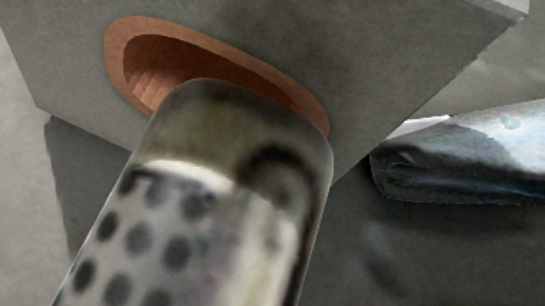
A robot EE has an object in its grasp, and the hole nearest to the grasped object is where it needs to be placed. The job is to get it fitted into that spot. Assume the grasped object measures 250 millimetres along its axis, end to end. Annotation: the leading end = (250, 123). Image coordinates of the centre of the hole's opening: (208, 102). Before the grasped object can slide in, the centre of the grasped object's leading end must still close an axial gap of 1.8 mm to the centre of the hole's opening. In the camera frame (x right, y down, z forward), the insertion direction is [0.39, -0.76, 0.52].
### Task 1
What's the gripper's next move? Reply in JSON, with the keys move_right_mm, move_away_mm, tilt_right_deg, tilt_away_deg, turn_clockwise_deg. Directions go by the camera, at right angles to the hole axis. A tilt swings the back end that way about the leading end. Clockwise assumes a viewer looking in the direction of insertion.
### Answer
{"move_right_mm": -9.3, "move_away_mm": 3.0, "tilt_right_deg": 0, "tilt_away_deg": 0, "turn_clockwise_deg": 0}
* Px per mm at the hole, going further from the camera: 2.3
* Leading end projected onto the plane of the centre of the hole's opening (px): (254, 115)
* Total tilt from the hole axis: 0°
